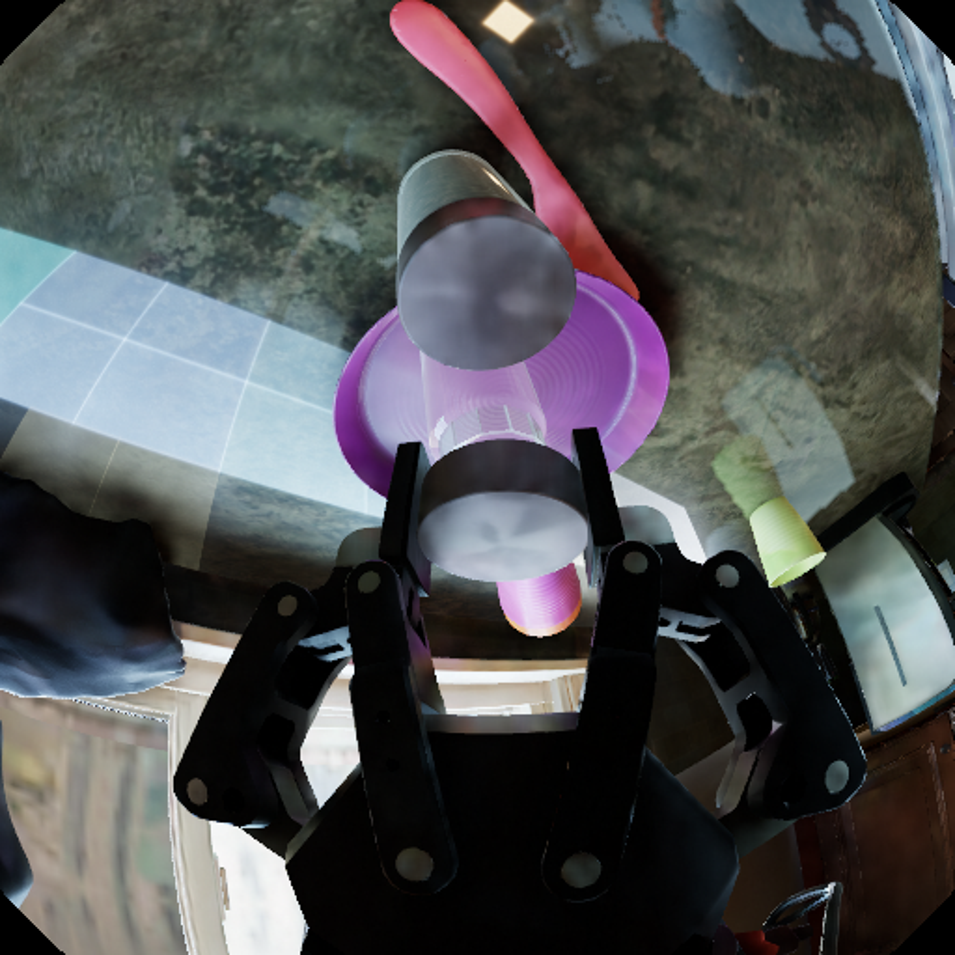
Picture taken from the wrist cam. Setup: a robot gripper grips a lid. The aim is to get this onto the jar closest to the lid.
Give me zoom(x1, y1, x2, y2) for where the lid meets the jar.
zoom(310, 230, 720, 640)
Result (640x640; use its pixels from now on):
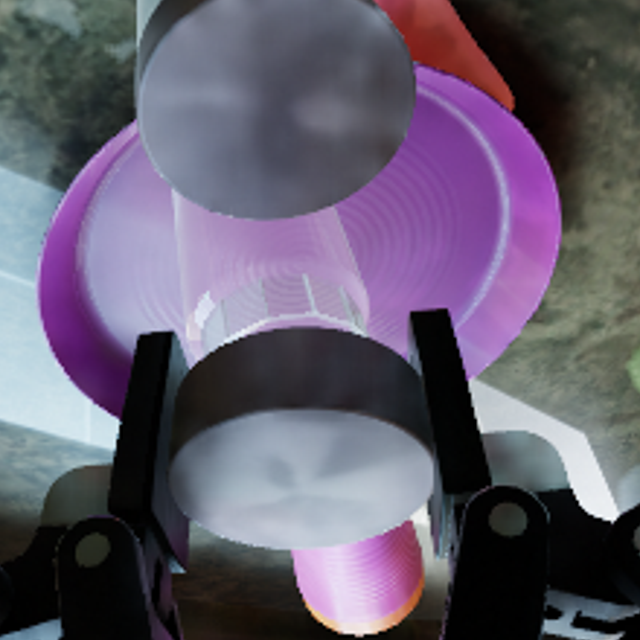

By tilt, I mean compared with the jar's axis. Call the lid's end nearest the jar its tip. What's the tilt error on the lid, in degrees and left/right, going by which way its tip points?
8.4° right

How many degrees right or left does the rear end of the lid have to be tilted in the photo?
8.4° right.

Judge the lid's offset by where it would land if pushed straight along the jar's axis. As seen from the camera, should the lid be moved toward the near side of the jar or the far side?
far

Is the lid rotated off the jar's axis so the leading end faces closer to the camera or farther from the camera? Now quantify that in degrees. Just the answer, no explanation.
farther, 4.3°

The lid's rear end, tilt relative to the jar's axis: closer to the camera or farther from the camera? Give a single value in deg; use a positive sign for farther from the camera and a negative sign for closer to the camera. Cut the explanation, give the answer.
-4.3
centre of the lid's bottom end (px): x=300, y=415
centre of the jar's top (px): x=289, y=371
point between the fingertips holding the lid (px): x=298, y=349
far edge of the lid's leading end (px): x=314, y=481
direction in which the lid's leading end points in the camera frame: [0.01, -0.76, 0.64]
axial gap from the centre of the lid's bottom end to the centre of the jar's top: 24.9 mm
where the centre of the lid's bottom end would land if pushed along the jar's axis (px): x=276, y=309
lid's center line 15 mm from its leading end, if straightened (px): x=317, y=492
